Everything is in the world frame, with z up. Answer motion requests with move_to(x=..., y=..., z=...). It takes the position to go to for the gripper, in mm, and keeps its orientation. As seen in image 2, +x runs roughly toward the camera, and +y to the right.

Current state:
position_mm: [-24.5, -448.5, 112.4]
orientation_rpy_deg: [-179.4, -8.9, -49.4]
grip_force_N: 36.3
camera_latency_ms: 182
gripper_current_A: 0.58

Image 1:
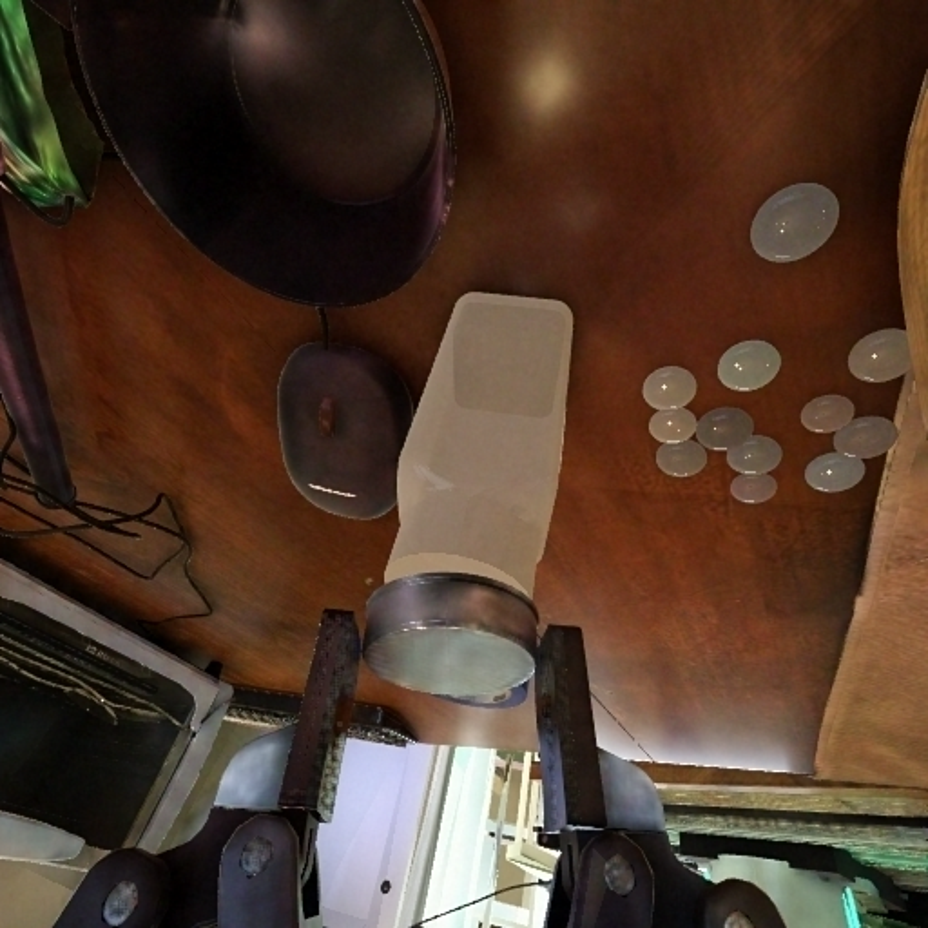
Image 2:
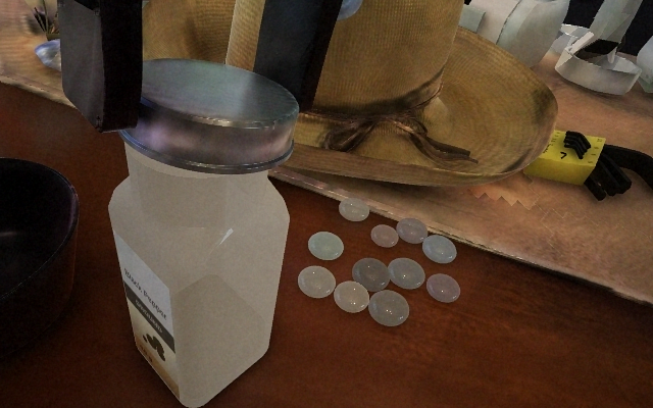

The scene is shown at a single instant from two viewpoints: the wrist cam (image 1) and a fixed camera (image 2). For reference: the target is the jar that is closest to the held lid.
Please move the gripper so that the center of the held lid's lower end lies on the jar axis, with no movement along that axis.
move_to(x=-28.0, y=-451.5, z=112.4)
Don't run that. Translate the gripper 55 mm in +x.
move_to(x=30.5, y=-448.5, z=112.4)
